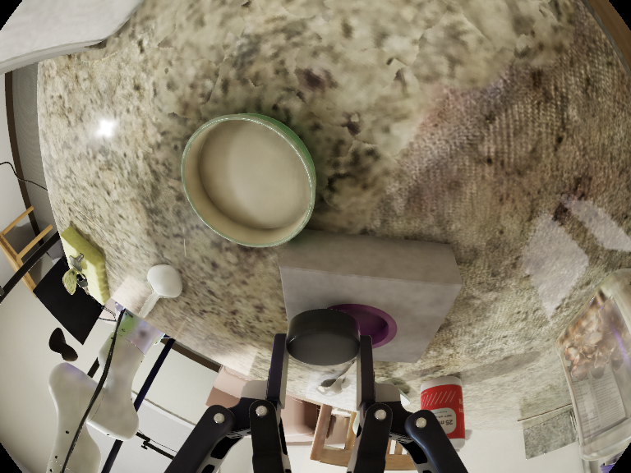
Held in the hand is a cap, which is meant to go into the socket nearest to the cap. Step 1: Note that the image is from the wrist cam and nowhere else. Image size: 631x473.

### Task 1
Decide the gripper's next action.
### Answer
Tilt the cap's back end 8 deg left, pivoting on its leading end. Move the cap 17.7 mm right and 8.4 mm to the far side. Then push it straight in.

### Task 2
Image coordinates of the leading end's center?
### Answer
x=323, y=329

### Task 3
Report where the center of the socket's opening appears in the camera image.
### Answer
x=354, y=329

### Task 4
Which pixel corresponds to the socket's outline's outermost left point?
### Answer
x=320, y=325

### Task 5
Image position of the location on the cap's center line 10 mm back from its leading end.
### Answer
x=323, y=344

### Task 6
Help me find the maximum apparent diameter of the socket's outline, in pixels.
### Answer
69

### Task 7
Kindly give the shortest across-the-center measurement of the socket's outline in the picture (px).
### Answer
37

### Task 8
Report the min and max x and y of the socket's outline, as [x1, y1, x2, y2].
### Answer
[320, 309, 389, 346]

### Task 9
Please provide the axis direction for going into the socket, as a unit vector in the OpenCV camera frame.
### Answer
[0.19, -0.59, 0.78]

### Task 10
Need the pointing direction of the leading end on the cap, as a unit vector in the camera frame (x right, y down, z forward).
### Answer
[0.04, -0.59, 0.81]

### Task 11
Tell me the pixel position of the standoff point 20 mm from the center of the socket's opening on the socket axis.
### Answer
x=351, y=359

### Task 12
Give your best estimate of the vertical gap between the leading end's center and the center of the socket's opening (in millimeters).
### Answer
8.1

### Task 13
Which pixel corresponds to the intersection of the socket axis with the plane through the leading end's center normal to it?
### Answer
x=353, y=341

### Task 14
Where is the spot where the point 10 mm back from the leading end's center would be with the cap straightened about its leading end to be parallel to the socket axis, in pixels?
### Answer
x=320, y=344

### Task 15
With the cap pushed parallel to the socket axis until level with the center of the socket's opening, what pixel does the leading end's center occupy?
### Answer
x=326, y=318
